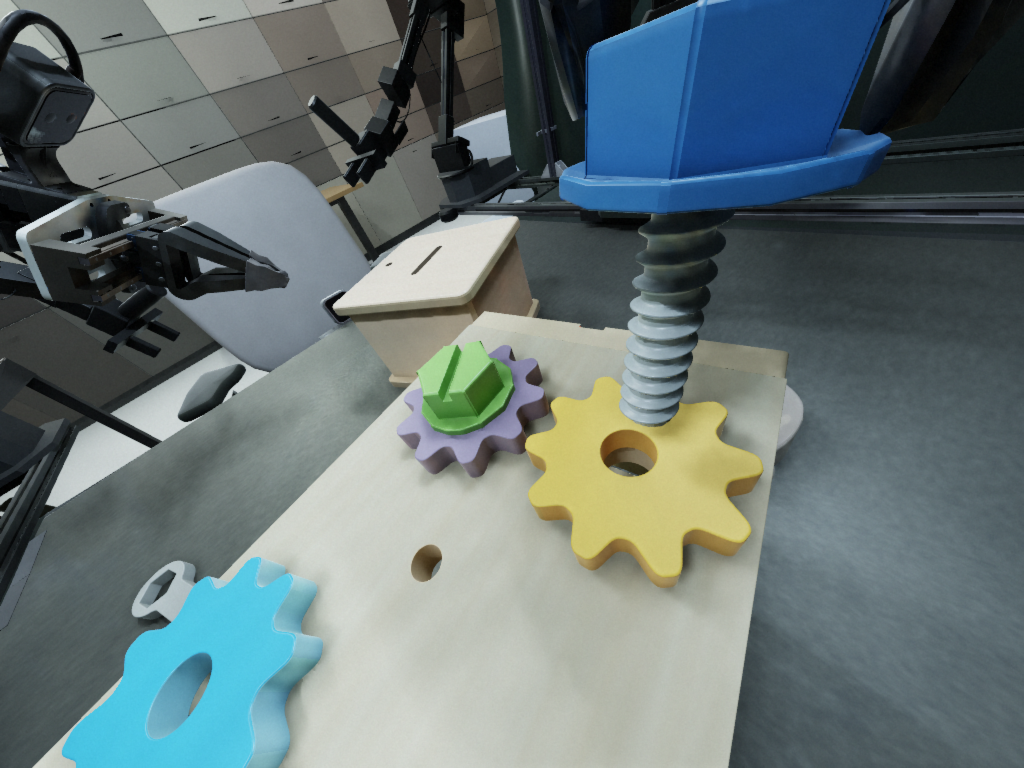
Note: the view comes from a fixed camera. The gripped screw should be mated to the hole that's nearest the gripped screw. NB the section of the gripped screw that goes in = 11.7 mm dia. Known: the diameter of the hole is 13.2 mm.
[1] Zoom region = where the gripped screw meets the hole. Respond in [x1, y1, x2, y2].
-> [420, 190, 770, 540]
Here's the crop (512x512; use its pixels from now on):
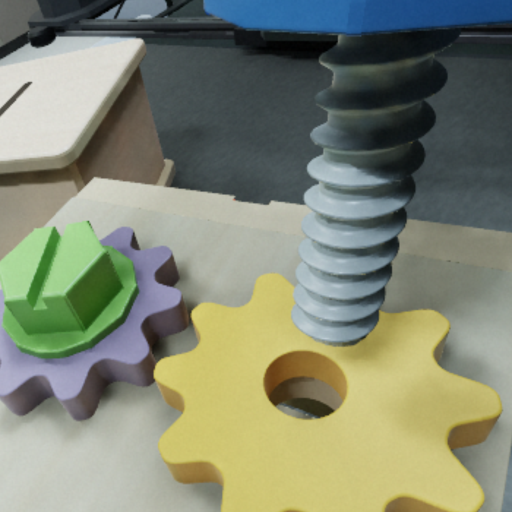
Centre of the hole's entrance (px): (304, 382)
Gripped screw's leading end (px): (329, 323)
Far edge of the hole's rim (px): (304, 350)
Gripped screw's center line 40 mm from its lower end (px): (384, 29)
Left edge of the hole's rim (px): (263, 379)
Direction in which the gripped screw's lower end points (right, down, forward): [0.14, 0.76, 0.64]
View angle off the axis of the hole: 31°

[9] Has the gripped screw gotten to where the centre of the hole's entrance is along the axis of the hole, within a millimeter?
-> No
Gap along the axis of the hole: 13 mm
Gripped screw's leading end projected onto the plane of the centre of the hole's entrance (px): (327, 370)
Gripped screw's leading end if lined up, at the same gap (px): (302, 336)

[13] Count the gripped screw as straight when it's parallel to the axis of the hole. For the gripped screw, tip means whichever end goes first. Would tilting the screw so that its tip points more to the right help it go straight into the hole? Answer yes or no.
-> yes

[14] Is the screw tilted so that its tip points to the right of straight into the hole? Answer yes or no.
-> no

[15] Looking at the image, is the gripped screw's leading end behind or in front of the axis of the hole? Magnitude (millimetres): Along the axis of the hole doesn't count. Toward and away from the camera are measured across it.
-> Behind, 3 mm

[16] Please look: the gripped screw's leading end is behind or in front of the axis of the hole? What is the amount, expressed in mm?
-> Behind, 3 mm

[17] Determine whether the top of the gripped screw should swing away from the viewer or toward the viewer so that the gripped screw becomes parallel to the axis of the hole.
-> Toward

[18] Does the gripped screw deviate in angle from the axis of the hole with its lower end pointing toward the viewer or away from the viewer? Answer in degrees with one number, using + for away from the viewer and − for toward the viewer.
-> -7
